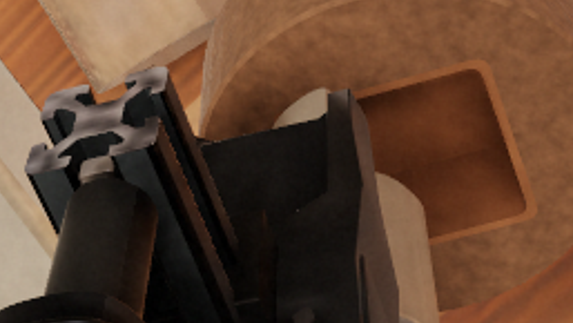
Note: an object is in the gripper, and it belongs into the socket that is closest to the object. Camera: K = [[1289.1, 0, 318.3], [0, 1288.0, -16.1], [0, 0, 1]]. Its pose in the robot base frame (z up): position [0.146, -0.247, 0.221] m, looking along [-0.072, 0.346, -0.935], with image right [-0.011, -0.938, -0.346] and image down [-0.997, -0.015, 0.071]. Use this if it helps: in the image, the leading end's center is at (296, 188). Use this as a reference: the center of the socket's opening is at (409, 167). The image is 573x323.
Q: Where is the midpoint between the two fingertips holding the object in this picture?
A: (300, 233)
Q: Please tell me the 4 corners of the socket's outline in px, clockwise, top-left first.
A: (282, 120), (478, 62), (529, 212), (347, 262)
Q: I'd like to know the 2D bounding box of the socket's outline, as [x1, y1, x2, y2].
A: [282, 62, 529, 262]
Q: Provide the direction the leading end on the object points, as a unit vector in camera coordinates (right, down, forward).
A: [-0.02, -0.51, 0.86]
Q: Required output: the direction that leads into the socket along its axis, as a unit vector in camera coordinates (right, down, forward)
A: [-0.03, -0.53, 0.85]
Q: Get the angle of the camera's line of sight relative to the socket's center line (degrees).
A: 40 degrees
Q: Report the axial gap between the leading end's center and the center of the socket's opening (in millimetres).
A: 2 mm
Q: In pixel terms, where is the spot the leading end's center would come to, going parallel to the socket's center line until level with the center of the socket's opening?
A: (296, 180)
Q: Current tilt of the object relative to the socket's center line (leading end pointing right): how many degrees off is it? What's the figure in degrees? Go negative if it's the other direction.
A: 0
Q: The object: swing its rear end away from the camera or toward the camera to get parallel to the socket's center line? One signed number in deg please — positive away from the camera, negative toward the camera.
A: 1
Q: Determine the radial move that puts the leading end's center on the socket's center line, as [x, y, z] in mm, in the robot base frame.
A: [1.5, -13.6, -4.7]
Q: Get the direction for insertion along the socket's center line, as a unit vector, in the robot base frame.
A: [0.47, 0.33, -0.82]
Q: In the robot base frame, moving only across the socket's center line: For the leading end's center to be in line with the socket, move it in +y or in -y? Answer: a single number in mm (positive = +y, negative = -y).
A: -14
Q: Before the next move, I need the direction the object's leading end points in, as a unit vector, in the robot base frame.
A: [0.45, 0.33, -0.83]
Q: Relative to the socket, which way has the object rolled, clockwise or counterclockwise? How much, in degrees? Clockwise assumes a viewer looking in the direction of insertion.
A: counterclockwise, 14 degrees
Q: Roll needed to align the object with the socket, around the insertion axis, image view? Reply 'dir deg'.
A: cw 14
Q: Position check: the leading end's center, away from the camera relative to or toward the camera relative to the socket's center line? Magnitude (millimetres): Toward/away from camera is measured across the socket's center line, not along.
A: away, 1 mm
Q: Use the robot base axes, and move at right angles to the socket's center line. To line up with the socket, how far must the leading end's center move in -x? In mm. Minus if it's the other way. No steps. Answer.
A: -2
